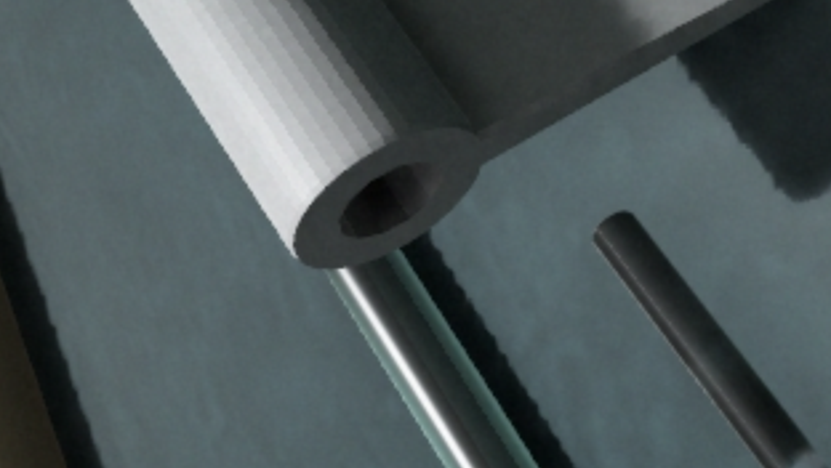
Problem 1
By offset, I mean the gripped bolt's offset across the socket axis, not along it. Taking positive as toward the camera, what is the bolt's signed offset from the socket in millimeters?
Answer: -6.4 mm

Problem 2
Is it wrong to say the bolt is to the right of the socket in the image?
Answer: No

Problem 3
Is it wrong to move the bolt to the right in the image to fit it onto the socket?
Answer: Yes
